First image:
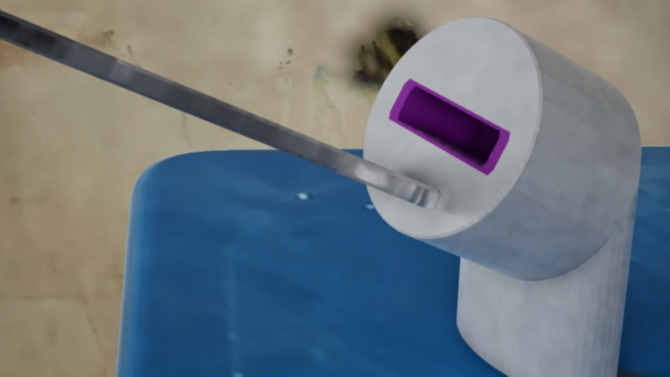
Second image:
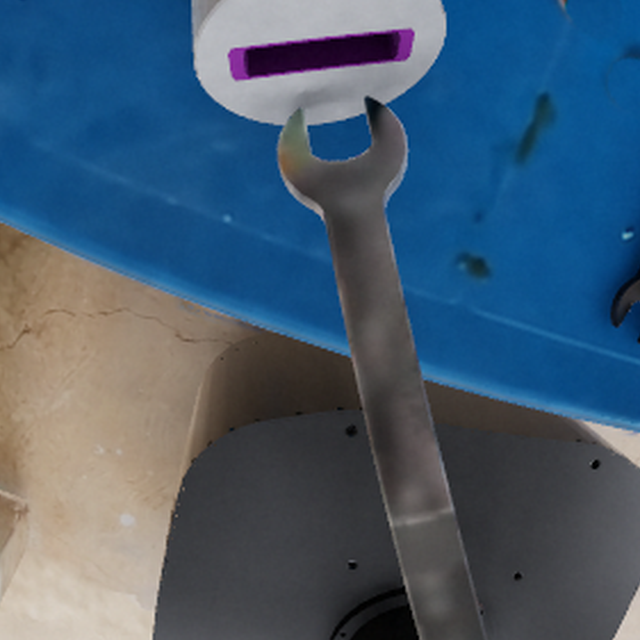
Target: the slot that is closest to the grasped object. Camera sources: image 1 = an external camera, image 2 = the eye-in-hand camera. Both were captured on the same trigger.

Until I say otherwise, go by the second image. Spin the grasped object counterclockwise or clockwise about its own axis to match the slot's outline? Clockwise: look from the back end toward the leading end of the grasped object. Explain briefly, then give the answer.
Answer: Across its leading end, its midline runs from [292, 113] to [375, 98]
Matched to the slot, that would run from [292, 110] to [375, 100]
So it's rolled about 6° counterclockwise
Final answer: clockwise

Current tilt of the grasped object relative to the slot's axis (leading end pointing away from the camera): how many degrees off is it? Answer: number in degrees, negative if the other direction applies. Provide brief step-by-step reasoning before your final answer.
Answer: If it were straight, the grasped object would be seen about 56° from end-on
It's seen about 57° from end-on
Its back end leans 57 - 56 = 1° away from the camera, so its leading end points towards the camera
Final answer: -1

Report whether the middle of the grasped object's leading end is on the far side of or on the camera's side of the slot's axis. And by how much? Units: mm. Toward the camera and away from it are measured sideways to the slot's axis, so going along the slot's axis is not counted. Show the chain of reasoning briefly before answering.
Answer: The second image: leading end at [334, 105], slot at [322, 54]
The first image: leading end at [415, 191], slot at [447, 125]
Let g be the gap along the axis, d the offset away from the second image's camera, and s the offset to the right in the second image
s ≈ 0.3 mm
In the second image it looks 11.8 mm out along the axis: 0.78 g + 0.63 d = 11.8
In the first image it looks 16.5 mm across the axis (down is positive): 1.0 d - 0.1 s = 16.5
Solving: g = 1.8 mm, d = 16.5 mm
Final answer: far side, 16.5 mm

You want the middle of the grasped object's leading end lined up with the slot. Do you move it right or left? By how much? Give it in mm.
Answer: left, 0.3 mm

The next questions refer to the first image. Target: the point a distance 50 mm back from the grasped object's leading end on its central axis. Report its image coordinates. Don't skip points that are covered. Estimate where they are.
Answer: [249, 124]

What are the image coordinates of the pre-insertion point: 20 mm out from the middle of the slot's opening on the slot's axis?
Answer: [387, 96]

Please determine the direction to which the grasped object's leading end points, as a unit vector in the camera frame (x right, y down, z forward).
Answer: [0.71, 0.27, 0.65]

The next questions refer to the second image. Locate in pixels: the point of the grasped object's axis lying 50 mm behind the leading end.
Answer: [376, 321]

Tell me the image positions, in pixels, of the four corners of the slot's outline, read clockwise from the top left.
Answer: [242, 49], [401, 31], [396, 59], [245, 77]

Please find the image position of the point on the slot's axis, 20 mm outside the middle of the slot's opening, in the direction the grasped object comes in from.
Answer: [338, 135]

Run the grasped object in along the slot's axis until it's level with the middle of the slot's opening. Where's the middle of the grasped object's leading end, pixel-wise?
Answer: [332, 99]

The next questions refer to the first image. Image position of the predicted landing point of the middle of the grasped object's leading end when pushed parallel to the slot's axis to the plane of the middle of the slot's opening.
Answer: [420, 193]
